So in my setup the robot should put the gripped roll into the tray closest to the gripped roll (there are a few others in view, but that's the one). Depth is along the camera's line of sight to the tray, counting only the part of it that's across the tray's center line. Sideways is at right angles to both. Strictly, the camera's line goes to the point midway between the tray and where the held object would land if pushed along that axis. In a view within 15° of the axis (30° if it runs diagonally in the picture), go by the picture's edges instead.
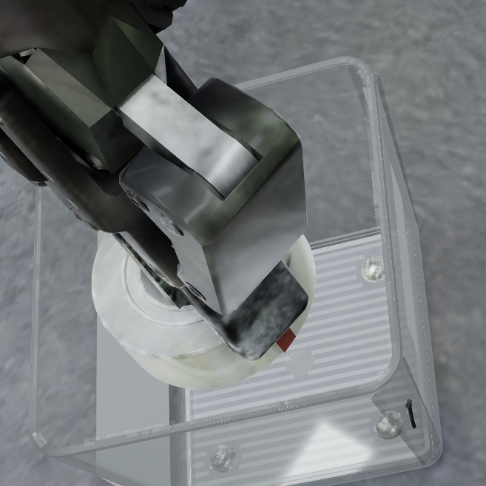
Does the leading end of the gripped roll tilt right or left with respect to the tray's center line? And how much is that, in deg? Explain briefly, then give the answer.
Leading end at (218, 295)
10 mm back along its center line: (204, 276)
If it were straight, that would be at (203, 277)
The difference has a component of 0.9 px right
At about 4.0 px/mm, that's 0.9 / 4.0 = 0.2 mm
Its tail end leans asin(0.2 / 10) = 1° that way, so its leading end points left
Final answer: 1° left
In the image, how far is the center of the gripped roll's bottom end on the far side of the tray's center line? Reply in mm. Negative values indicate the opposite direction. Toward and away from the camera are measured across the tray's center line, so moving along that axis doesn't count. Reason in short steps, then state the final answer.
Leading end at (218, 295), tray at (203, 249)
Gap along the axis ≈ 2.0 mm
Pushed straight in, it lands at (221, 298)
Its miss has a component of 49.2 px closer to the camera
Scale that way ≈ 3.11 px/mm
Offset = 49.2 / 3.11 = 15.8 mm
Final answer: -15.8
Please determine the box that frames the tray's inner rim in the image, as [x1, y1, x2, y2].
[35, 57, 392, 453]
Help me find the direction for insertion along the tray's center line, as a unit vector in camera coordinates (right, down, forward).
[0.35, 0.48, 0.80]
